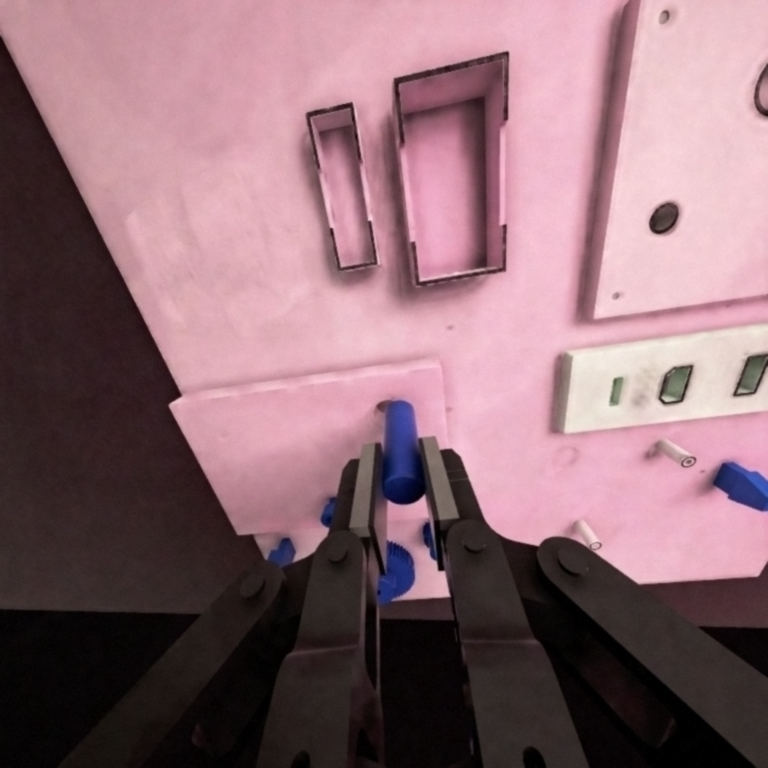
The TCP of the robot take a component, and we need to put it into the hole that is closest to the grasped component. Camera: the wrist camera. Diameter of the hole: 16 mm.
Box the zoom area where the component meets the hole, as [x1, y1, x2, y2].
[320, 350, 470, 500]
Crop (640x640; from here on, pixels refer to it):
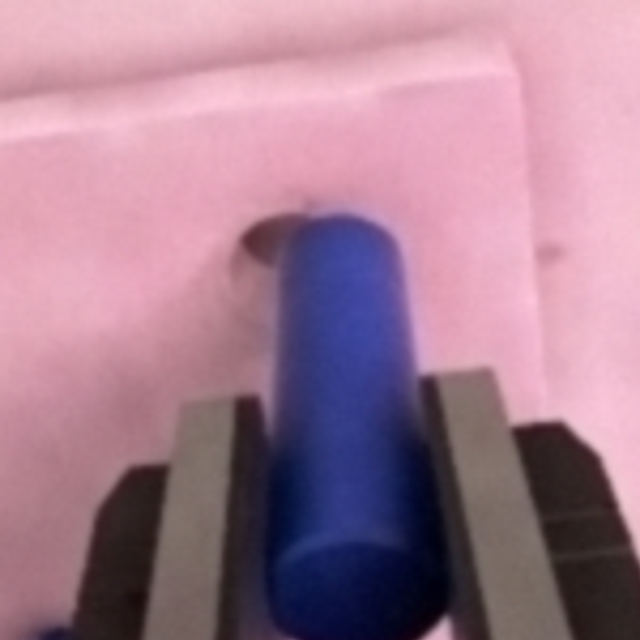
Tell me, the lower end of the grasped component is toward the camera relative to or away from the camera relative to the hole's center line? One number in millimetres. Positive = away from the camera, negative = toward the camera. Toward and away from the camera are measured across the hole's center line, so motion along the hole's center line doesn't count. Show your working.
Leading end at (339, 266), hole at (292, 272)
Gap along the axis ≈ 7.4 mm
Pushed straight in, it lands at (338, 237)
Its miss has a component of 34.6 px toward the camera
Scale that way ≈ 7.0 px/mm
Offset = 34.6 / 7.0 = 4.9 mm
Final answer: -4.9
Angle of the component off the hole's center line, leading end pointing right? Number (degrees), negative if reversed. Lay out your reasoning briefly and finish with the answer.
Leading end at (339, 266)
30 mm back along its center line: (348, 441)
If it were straight, that would be at (348, 421)
The difference has a component of 0.4 px right
At about 10.51 px/mm, that's 0.4 / 10.51 = 0.0 mm
Its tail end leans asin(0.0 / 30) = 0° that way
Final answer: 0
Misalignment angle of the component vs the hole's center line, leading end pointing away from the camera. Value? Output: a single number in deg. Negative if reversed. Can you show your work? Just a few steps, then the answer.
If it were straight, the component would be seen about 29° from end-on
It's seen about 34° from end-on
Its tail end leans 34 - 29 = 5° away from the camera, so its leading end points toward the camera
Final answer: -5
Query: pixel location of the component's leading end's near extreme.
(339, 210)
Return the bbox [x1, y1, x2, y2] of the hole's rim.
[230, 216, 356, 326]
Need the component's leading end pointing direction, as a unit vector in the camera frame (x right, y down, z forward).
[0.02, -0.47, 0.88]
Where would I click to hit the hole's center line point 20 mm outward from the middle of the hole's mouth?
(290, 361)
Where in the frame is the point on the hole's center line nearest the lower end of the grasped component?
(291, 302)
